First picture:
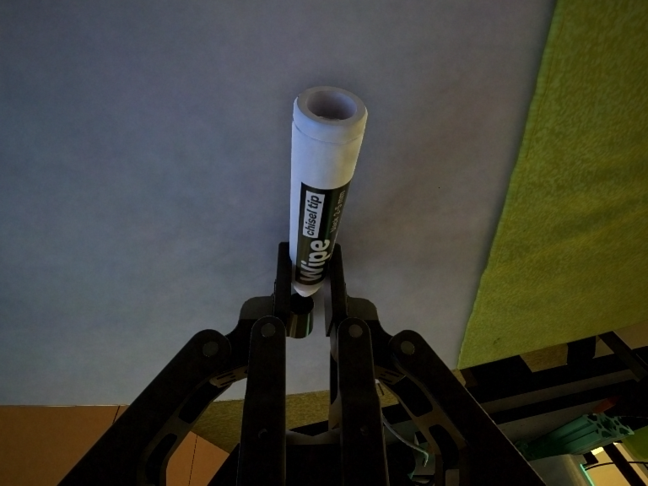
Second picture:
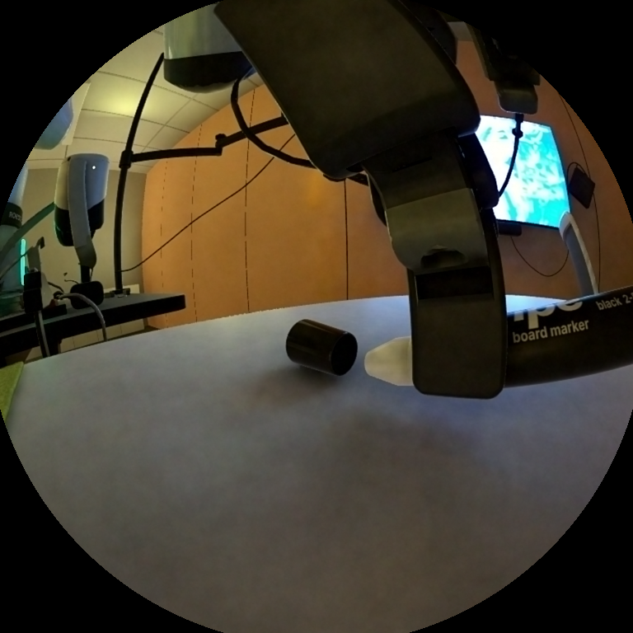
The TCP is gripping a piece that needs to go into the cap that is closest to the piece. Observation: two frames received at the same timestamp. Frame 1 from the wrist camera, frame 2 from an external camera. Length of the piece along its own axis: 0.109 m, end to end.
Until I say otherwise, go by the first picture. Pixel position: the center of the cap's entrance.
[300, 303]
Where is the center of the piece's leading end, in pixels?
[305, 290]
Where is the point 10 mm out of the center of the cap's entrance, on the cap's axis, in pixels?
[301, 291]
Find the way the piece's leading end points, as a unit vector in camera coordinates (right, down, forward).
[-0.11, 0.55, 0.83]
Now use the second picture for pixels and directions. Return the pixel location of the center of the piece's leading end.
[371, 363]
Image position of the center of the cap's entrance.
[344, 354]
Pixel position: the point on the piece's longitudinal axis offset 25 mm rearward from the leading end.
[447, 357]
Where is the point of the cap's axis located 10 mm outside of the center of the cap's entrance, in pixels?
[367, 361]
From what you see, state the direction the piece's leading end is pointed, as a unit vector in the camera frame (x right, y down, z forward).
[-0.70, 0.16, 0.69]
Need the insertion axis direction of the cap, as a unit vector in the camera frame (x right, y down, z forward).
[-0.70, -0.14, 0.70]
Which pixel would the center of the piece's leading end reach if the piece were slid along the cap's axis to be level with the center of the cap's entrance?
[341, 354]
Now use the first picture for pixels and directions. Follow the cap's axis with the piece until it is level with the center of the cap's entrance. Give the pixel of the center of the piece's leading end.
[303, 303]
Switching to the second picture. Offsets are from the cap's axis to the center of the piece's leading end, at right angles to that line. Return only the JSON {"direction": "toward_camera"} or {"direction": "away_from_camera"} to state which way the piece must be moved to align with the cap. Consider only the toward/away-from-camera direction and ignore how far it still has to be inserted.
{"direction": "away_from_camera"}
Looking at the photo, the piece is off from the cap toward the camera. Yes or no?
Yes
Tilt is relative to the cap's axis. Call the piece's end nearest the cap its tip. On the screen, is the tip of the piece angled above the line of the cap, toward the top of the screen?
No
